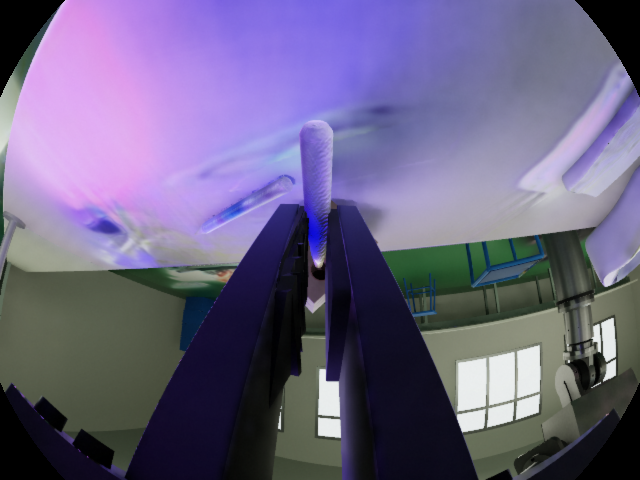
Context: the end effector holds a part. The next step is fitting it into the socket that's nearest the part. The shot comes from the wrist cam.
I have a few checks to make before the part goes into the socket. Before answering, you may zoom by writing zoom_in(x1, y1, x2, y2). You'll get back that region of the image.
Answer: zoom_in(260, 190, 360, 290)
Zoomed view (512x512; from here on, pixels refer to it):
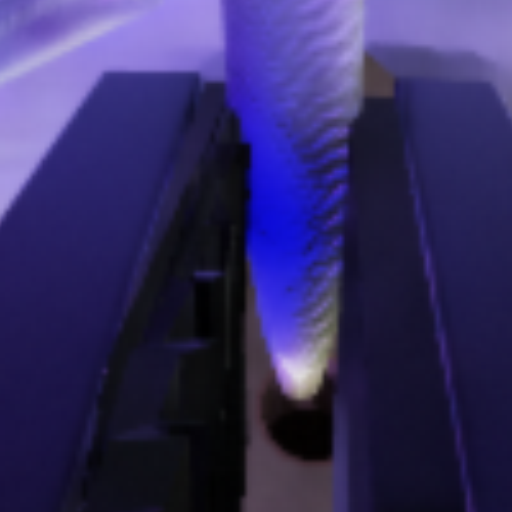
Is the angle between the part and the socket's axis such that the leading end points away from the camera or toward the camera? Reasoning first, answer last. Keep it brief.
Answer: If it were straight, the part would be seen about 19° from end-on
It's seen about 30° from end-on
Its back end leans 30 - 19 = 11° away from the camera, so its leading end points toward the camera
=> Toward
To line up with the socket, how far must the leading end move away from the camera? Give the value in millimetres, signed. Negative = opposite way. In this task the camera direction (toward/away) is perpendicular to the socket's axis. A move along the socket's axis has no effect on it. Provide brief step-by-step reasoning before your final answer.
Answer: Leading end at [300, 385], socket at [315, 408]
Gap along the axis ≈ 8.8 mm
Pushed straight in, it lands at [296, 416]
Its miss has a component of 11.1 px toward the camera
Scale that way ≈ 10.54 px/mm
Offset = 11.1 / 10.54 = 1.1 mm
=> +1.1
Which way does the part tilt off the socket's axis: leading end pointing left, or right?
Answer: Right
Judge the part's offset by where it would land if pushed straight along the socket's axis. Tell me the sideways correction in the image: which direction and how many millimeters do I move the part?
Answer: Right, 1.6 mm
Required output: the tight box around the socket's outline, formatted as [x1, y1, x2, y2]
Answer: [261, 357, 369, 461]
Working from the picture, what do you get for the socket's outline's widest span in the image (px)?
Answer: 109 px
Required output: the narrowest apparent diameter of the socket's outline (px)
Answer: 102 px
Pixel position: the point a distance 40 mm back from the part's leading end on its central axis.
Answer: [295, 32]
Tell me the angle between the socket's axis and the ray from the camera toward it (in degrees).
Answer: 18°
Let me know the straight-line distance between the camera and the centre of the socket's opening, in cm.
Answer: 11.2 cm
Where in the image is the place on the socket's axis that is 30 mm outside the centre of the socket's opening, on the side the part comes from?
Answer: [340, 276]
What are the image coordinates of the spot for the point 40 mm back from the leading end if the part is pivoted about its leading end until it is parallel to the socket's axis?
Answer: [333, 149]
